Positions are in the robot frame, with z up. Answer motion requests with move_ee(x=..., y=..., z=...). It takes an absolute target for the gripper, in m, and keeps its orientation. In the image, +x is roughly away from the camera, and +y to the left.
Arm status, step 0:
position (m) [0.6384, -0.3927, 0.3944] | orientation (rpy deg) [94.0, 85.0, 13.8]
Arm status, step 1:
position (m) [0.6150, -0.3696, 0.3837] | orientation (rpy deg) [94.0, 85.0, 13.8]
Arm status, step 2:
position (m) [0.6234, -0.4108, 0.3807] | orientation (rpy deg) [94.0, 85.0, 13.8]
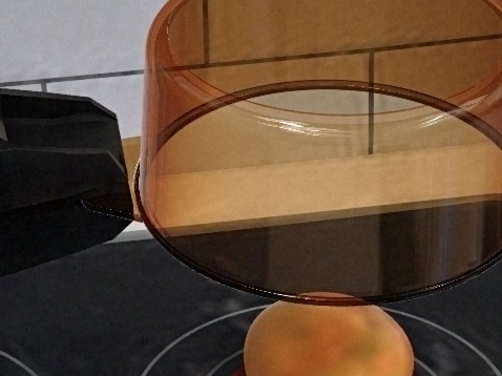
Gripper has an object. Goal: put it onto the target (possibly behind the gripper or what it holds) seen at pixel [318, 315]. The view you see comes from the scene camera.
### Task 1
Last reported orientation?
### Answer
[94.0, 85.0, 13.8]
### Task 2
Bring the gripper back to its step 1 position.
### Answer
move_ee(x=0.6150, y=-0.3696, z=0.3837)
